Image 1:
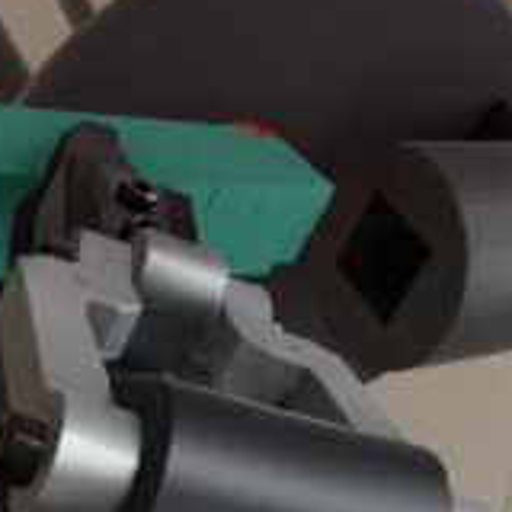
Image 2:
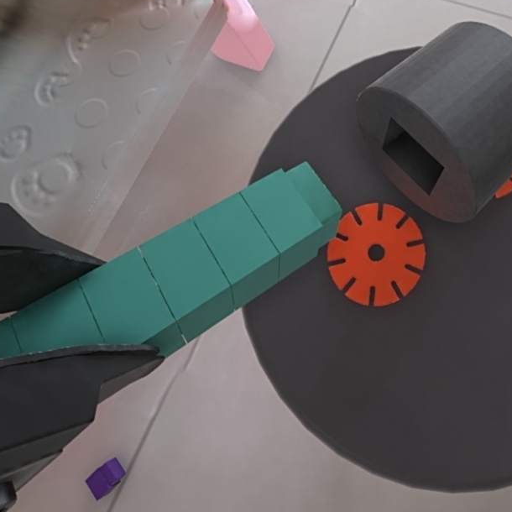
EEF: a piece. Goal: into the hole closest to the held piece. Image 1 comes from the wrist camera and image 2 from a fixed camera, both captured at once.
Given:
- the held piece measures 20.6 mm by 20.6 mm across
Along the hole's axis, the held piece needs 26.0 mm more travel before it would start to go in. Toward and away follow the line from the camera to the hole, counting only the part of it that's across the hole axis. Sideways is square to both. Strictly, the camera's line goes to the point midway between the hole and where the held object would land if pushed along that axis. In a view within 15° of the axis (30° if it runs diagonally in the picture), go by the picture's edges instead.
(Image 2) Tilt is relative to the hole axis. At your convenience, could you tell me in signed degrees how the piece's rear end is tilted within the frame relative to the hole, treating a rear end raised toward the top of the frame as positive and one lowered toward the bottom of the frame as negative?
+8°
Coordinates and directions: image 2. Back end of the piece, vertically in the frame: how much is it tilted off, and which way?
8°, up
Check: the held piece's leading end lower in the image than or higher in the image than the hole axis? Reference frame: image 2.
Higher
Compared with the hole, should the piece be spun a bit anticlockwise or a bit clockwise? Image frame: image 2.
clockwise
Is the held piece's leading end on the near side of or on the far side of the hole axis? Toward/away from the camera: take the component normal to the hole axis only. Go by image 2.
Far side
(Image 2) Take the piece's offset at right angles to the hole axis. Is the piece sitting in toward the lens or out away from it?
out
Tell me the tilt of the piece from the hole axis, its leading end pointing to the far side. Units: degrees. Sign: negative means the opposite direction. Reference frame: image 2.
5
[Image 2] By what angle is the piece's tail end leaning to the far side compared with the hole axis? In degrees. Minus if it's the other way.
-5
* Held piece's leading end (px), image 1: (286, 200)
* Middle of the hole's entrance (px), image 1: (381, 257)
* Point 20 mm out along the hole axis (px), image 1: (309, 263)
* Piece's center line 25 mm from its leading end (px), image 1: (196, 198)
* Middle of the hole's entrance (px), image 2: (410, 157)
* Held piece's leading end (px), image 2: (321, 199)
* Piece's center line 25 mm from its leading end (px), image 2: (243, 247)
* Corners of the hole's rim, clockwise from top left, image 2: (390, 116), (444, 167), (429, 196), (381, 149)
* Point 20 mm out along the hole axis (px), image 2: (362, 200)
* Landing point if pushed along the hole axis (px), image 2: (384, 147)
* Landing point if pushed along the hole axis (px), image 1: (380, 197)
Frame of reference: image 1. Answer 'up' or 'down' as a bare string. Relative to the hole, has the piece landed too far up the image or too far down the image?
up
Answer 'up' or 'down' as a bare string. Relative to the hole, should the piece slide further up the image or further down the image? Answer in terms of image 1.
down
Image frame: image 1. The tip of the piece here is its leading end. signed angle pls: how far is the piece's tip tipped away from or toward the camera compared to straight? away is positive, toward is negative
+9°
